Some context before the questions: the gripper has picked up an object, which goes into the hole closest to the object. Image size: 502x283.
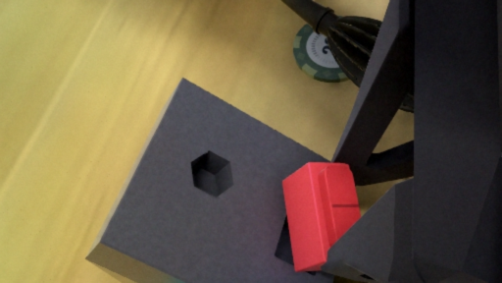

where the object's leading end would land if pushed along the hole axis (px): (305, 225)
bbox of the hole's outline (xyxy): [273, 173, 336, 276]
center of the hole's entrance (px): (306, 223)

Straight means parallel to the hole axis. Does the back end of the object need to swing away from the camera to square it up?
Yes

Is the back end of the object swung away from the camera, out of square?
No
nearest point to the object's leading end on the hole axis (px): (309, 221)

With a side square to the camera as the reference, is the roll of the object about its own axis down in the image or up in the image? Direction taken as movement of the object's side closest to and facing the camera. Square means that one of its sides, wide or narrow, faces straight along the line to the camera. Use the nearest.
up

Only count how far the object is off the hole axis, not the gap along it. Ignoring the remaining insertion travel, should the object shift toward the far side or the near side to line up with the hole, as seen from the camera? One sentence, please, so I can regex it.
It should shift toward the far side.

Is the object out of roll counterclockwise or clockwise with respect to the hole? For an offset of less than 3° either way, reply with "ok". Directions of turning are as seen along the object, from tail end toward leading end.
counterclockwise
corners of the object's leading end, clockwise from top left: (281, 180), (320, 180), (335, 269), (294, 272)
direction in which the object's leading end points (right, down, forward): [-0.38, 0.37, 0.85]
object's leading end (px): (308, 224)
